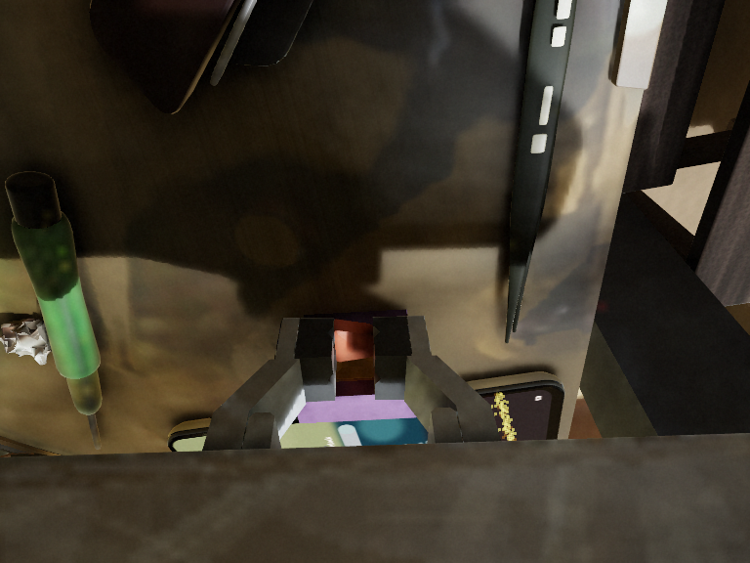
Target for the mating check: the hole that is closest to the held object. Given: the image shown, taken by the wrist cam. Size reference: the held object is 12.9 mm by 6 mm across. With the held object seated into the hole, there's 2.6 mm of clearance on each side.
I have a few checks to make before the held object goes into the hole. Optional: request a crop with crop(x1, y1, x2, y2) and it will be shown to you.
crop(290, 280, 410, 400)
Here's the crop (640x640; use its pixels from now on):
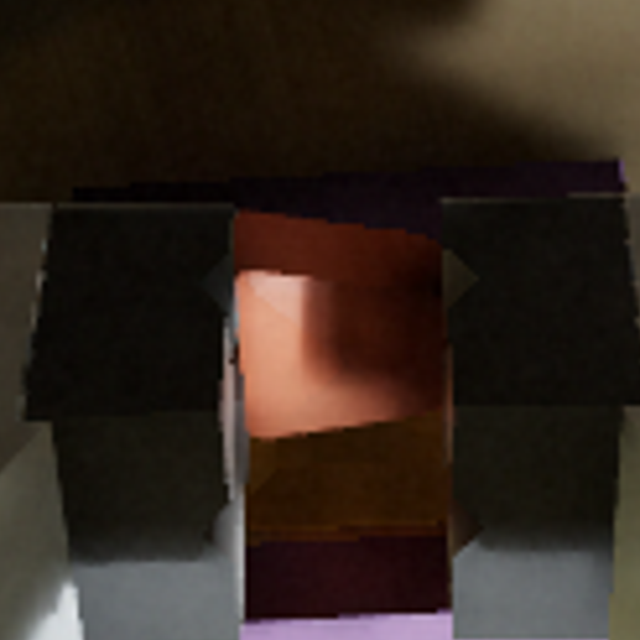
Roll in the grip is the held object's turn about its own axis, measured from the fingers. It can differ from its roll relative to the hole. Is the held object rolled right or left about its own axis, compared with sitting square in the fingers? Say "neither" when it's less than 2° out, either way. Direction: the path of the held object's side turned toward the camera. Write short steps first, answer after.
Across its leading end, its midline runs from [238, 413] to [452, 380]
Square in the fingers, that would run from [237, 404] to [453, 389]
So it's rolled about 6° right
=> Right
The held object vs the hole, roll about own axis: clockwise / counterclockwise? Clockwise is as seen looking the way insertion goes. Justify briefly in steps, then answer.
Across its leading end, its midline runs from [238, 413] to [452, 380]
Matched to the hole, that would run from [237, 403] to [453, 390]
So it's rolled about 7° counterclockwise
=> Counterclockwise
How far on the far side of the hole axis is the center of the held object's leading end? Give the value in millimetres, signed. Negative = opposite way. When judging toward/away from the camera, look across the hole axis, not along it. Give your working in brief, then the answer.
Leading end at [345, 397], hole at [382, 445]
Gap along the axis ≈ 2.3 mm
Pushed straight in, it lands at [348, 422]
Its miss has a component of 26.6 px to the far side
Scale that way ≈ 13.73 px/mm
Offset = 26.6 / 13.73 = 1.9 mm
=> 1.9
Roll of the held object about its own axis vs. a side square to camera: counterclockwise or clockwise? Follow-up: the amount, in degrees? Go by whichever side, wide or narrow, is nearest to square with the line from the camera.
1° counterclockwise
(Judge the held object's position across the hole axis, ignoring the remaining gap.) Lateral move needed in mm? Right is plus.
1.8 mm
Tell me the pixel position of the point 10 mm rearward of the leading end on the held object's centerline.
[329, 277]
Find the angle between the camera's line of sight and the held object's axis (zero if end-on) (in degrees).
41
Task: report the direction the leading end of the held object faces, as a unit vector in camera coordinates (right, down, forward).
[0.06, 0.75, 0.65]
